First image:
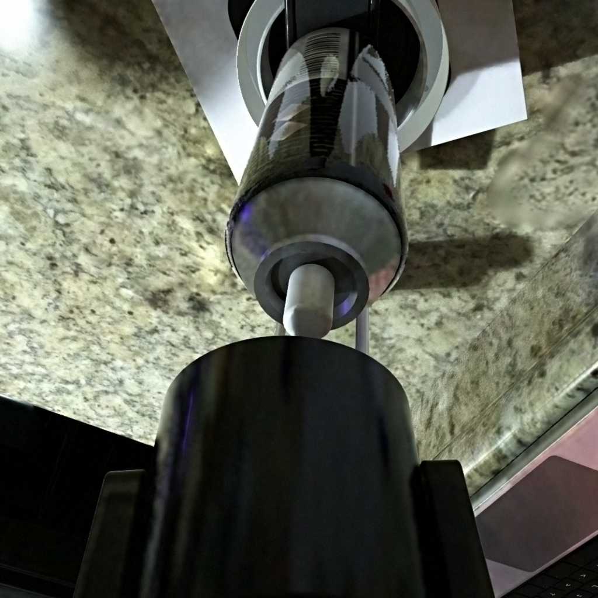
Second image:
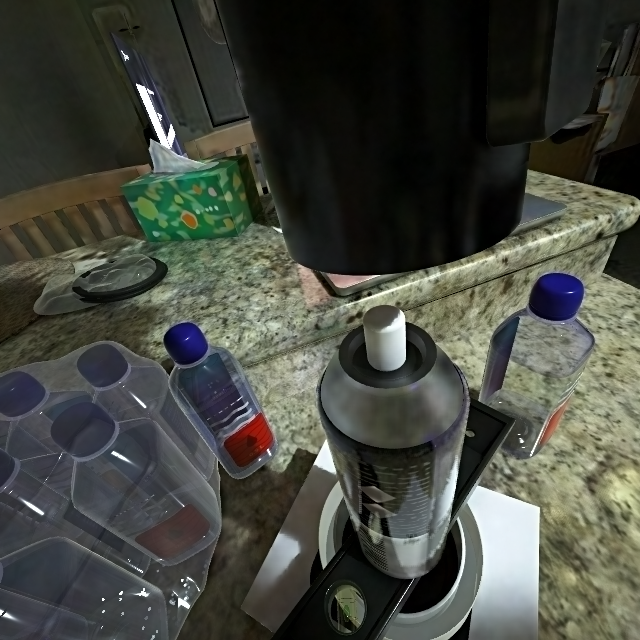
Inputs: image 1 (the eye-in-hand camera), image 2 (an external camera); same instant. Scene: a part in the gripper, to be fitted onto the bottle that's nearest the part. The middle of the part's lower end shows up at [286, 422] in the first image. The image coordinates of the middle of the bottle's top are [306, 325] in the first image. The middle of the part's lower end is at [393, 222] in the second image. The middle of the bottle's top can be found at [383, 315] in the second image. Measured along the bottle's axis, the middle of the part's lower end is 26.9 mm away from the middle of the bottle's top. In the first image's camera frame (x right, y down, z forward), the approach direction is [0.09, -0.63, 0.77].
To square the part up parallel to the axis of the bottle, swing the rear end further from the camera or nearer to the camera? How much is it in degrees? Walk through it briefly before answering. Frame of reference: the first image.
Leading end at [286, 422]
30 mm back along its center line: [284, 563]
If it were straight, that would be at [268, 560]
The difference has a component of 1.7 px further from the camera
At about 2.84 px/mm, that's 1.7 / 2.84 = 0.6 mm
Its rear end leans asin(0.6 / 30) = 1° that way, so its leading end points nearer to the camera
So: 1° nearer

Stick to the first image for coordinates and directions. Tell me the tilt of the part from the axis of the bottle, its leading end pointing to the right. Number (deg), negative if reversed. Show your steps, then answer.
Leading end at [286, 422]
30 mm back along its center line: [284, 563]
If it were straight, that would be at [268, 560]
The difference has a component of 16.4 px to the right
At about 5.81 px/mm, that's 16.4 / 5.81 = 2.8 mm
Its rear end leans asin(2.8 / 30) = 5° that way, so its leading end points to the left
So: -5

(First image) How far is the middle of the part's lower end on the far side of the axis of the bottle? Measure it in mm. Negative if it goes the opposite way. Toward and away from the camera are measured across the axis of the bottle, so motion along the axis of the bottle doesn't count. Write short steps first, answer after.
The first image: leading end at [286, 422], bottle at [306, 325]
The second image: leading end at [393, 222], bottle at [383, 315]
Let g be the gap along the axis, d the offset away from the first image's camera, and s the offset to the right in the first image
s ≈ -1.8 mm
In the first image it looks 20.7 mm out along the axis: 0.67 g + 0.74 d + 0.01 s = 20.7
In the second image it looks 3.8 mm across the axis (right is positive): 0.72 d - 0.69 s = 3.8
Solving: g = 27.0 mm, d = 3.6 mm
So: 3.6

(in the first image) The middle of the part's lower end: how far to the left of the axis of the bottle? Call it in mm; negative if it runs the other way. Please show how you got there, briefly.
Leading end at [286, 422], bottle at [306, 325]
Gap along the axis ≈ 26.9 mm
Pushed straight on, it lands at [297, 335]
Its miss has a component of 7.6 px to the left
Scale that way ≈ 4.12 px/mm
Offset = 7.6 / 4.12 = 1.8 mm
So: 1.8
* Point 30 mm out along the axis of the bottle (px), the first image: [295, 424]
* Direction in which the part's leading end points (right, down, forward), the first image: [0.00, -0.66, 0.75]
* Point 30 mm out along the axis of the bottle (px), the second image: [376, 214]
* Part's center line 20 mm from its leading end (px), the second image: [384, 126]
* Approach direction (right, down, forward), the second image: [0.17, 0.76, 0.62]
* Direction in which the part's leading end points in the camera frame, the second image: [0.22, 0.81, 0.55]
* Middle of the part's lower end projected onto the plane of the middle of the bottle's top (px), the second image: [397, 312]
